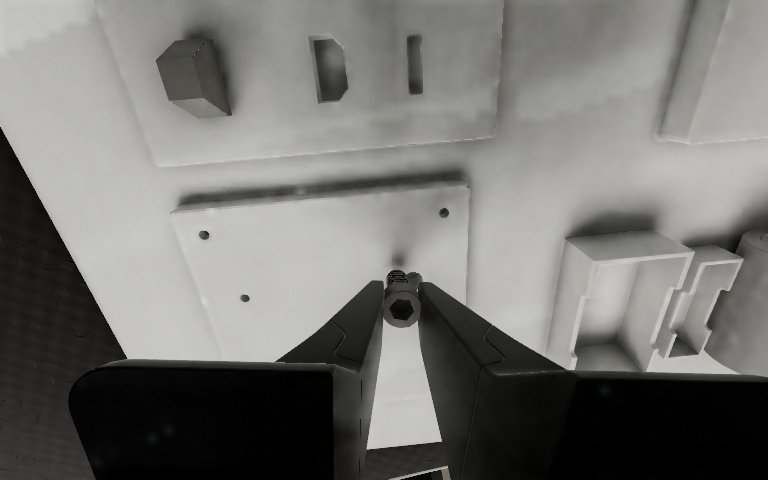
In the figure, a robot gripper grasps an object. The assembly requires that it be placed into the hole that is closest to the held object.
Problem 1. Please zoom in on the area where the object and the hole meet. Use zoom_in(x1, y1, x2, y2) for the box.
zoom_in(340, 210, 490, 360)
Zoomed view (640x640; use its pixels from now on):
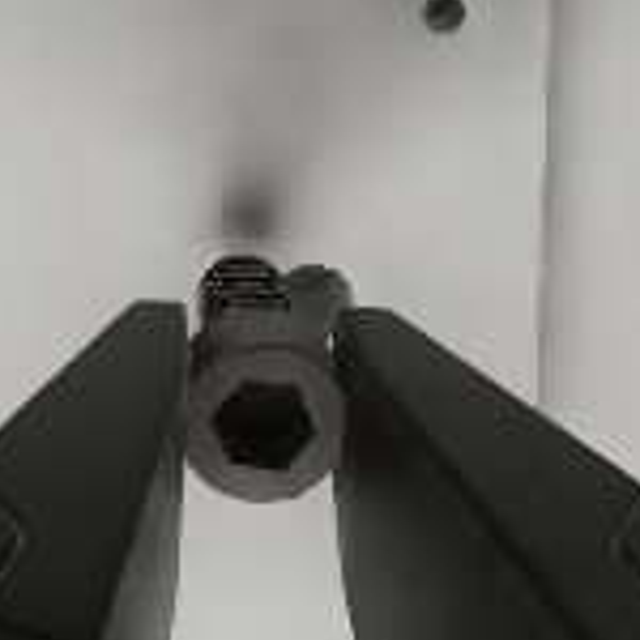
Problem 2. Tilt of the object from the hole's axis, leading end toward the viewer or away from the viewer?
Away
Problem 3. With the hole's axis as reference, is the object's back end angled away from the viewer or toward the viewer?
Toward
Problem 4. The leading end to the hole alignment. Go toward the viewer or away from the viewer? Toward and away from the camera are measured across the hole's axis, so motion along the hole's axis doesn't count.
Away
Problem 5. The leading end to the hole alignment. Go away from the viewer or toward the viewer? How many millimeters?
Away, 6.3 mm
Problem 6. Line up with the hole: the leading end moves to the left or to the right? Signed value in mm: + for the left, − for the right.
-6.1
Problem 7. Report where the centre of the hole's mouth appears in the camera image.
(309, 306)
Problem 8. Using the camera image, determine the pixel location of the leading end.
(241, 294)
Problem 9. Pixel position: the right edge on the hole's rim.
(354, 296)
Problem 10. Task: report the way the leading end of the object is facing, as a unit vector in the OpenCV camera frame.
[-0.02, -0.22, 0.98]
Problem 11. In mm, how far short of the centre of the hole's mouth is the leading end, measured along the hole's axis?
5.5 mm
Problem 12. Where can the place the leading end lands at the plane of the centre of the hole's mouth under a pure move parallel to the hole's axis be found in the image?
(235, 264)
